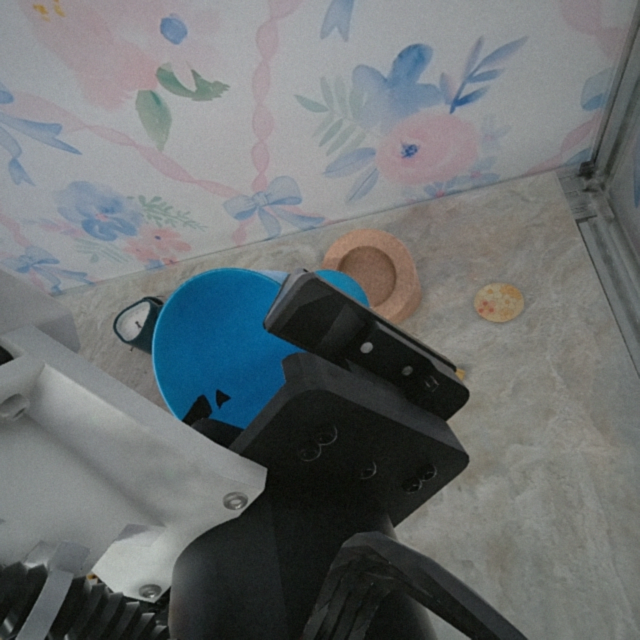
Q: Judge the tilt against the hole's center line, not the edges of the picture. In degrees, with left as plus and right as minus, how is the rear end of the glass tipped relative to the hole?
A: -5°
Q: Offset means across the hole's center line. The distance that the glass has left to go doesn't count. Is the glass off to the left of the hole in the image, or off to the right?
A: It's off to the right.
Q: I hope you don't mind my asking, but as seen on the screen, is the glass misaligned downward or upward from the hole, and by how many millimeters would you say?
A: Downward, 17.4 mm
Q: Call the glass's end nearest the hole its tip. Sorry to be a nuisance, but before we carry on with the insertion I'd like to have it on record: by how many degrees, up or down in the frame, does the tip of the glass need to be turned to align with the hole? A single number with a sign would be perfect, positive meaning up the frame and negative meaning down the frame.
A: +3°
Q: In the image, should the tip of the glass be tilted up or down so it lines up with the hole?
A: up
